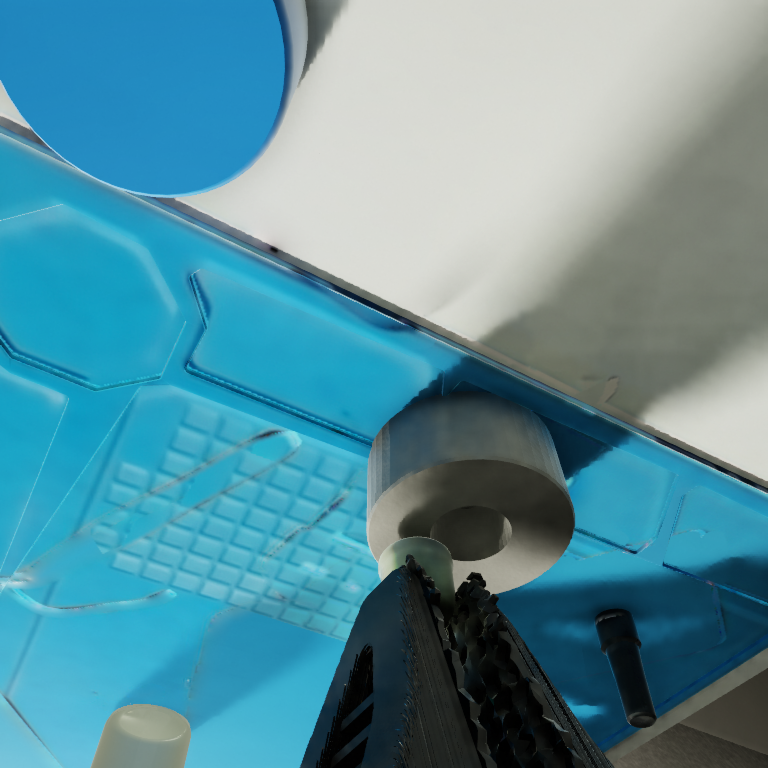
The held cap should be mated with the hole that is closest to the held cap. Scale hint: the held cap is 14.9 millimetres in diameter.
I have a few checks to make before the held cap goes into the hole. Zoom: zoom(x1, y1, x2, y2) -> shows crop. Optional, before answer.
zoom(280, 390, 570, 680)
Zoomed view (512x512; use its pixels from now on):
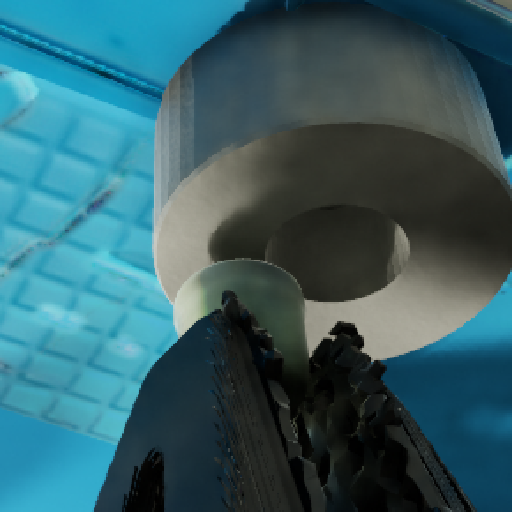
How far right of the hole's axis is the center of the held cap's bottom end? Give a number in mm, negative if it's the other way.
-12
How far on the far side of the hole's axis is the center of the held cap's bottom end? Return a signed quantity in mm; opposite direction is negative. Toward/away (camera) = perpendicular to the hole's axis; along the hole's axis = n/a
2
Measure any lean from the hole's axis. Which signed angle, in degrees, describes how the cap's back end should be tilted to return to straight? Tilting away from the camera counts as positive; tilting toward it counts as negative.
+4°
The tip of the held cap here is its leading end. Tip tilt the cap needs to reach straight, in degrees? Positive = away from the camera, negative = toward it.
-4°
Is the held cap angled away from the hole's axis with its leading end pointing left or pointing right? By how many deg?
Left, 3 degrees
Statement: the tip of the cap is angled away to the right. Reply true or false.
false
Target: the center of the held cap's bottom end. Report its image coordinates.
(238, 306)
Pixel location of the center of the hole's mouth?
(336, 255)
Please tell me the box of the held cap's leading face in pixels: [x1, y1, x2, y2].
[173, 258, 304, 352]
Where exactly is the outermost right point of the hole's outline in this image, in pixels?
(409, 249)
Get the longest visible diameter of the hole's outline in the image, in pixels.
145 px
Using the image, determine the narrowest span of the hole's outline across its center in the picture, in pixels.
97 px
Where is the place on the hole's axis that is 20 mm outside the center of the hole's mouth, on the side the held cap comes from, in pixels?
(358, 409)
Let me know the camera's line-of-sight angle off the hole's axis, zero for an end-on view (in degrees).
49 degrees
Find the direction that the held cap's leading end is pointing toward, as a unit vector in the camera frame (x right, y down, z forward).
[-0.04, -0.53, 0.85]
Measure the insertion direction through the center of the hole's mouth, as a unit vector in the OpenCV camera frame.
[-0.01, -0.60, 0.80]
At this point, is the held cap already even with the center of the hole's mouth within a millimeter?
No
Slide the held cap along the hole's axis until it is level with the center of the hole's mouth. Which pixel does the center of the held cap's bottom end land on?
(236, 274)
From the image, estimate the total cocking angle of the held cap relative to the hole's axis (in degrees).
5 degrees
